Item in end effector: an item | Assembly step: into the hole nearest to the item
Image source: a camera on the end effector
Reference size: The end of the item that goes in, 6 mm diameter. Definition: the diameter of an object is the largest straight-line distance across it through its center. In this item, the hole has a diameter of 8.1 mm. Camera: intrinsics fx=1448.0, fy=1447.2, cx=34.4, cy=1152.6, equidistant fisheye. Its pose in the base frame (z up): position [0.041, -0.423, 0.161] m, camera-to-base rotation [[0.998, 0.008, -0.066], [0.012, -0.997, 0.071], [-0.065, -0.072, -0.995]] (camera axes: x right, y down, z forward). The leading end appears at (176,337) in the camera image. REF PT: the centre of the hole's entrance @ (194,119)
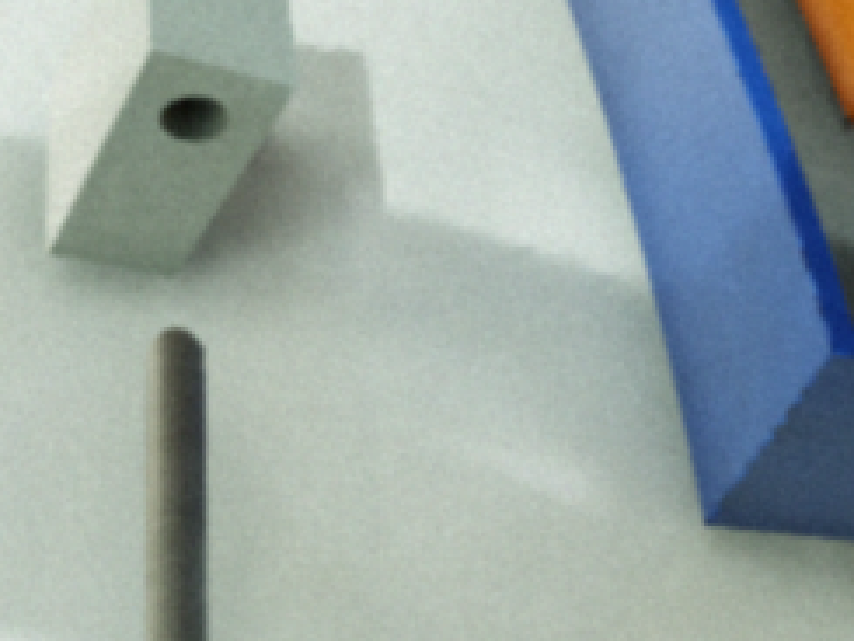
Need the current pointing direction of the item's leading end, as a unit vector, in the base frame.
[0.02, 1.00, -0.06]
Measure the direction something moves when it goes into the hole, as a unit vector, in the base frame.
[0.00, 1.00, 0.00]
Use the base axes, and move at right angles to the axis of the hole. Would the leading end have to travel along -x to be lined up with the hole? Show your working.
Move right ≈ 3.3 mm, along [1.00, 0.00, 0.05]
Move farther from the camera ≈ 0.1 mm, along [0.05, 0.00, -1.00]
x: 3.3 × 1.0 + 0.1 × 0.05 = 3.3 mm
Answer: No
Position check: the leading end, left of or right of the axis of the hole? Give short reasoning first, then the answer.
Leading end at (176,337), hole at (194,119)
Gap along the axis ≈ 34.3 mm
Pushed straight in, it lands at (166,119)
Its miss has a component of 28.0 px left
Scale that way ≈ 8.59 px/mm
Offset = 28.0 / 8.59 = 3.3 mm
Answer: Left
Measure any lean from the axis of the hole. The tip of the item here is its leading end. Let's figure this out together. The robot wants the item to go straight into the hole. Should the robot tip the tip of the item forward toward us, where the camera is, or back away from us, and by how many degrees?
Forward toward us, 3 degrees.
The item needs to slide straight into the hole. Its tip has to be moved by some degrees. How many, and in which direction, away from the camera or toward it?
3 degrees, toward the camera.
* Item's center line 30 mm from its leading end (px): (176,571)
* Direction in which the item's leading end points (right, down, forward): [0.04, -0.99, 0.13]
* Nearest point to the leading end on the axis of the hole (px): (207,337)
